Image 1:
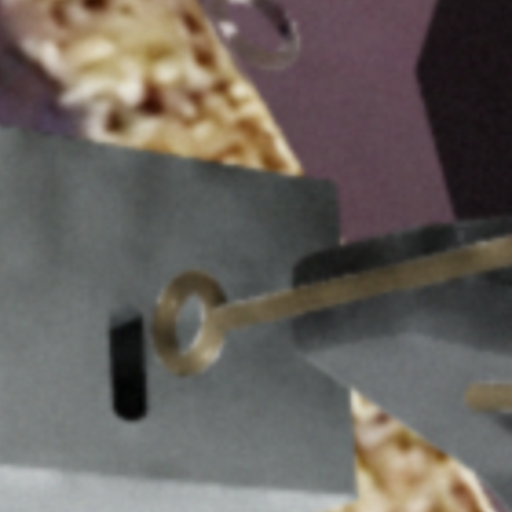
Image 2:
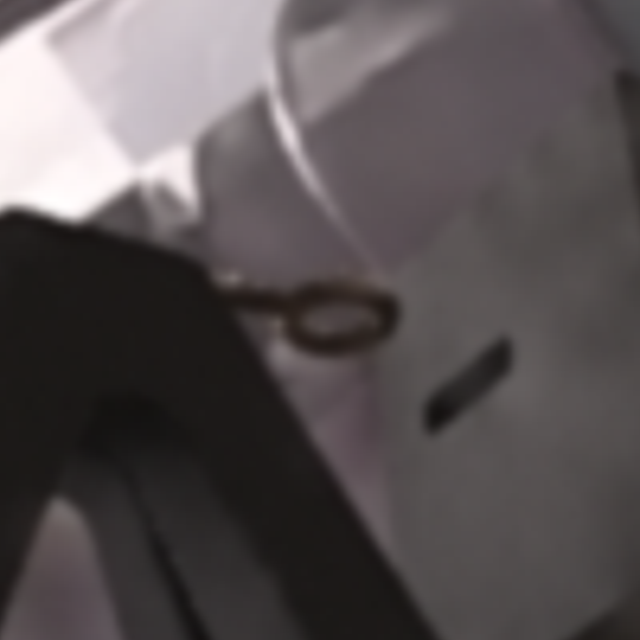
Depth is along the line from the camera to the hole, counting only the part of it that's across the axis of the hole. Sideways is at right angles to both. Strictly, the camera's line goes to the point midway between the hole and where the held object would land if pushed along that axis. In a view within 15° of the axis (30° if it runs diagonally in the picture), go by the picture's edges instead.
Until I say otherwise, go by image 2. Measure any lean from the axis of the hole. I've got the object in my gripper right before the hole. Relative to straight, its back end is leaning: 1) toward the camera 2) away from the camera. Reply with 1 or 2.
2

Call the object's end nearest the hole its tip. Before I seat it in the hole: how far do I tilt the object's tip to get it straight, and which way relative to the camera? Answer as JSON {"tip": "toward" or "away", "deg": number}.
{"tip": "away", "deg": 3.4}

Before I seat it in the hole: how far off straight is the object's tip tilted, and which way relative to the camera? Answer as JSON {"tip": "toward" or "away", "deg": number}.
{"tip": "toward", "deg": 3.4}

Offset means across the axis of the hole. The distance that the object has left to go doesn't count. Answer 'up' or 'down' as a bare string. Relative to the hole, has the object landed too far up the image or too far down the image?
up

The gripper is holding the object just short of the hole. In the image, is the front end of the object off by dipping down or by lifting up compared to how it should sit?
up

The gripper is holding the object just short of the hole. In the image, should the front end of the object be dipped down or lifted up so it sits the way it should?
down

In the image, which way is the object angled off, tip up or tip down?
Tip up
